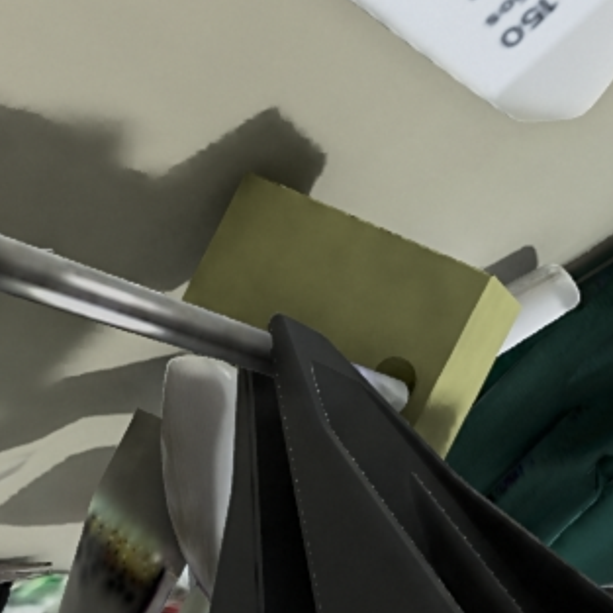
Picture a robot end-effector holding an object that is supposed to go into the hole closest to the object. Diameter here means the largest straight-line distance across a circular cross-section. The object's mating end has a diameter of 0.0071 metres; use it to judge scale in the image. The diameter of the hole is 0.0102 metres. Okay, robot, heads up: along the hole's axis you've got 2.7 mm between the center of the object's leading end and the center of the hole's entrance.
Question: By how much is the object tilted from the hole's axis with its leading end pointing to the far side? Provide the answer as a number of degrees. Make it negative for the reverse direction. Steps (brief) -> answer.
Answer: If it were straight, the object would be seen about 23° from end-on
It's seen about 43° from end-on
Its back end leans 43 - 23 = 20° to the far side, so its leading end points to the near side
So: -20

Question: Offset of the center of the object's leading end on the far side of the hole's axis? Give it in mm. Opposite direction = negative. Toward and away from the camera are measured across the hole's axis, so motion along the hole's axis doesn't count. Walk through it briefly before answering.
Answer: Leading end at (395, 396), hole at (393, 380)
Gap along the axis ≈ 2.7 mm
Pushed straight in, it lands at (399, 398)
Its miss has a component of 12.1 px to the near side
Scale that way ≈ 4.3 px/mm
Offset = 12.1 / 4.3 = 2.8 mm
So: -2.8

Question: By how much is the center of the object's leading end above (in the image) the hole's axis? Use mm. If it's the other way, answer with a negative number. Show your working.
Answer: Leading end at (395, 396), hole at (393, 380)
Gap along the axis ≈ 2.7 mm
Pushed straight in, it lands at (399, 398)
Its miss has a component of 15.1 px toward the bottom of the picture
Scale that way ≈ 4.69 px/mm
Offset = 15.1 / 4.69 = 3.2 mm
So: -3.2
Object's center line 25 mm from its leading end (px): (308, 367)
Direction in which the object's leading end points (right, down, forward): [0.67, 0.26, 0.70]
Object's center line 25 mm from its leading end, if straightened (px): (342, 378)
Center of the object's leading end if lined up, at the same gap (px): (388, 378)
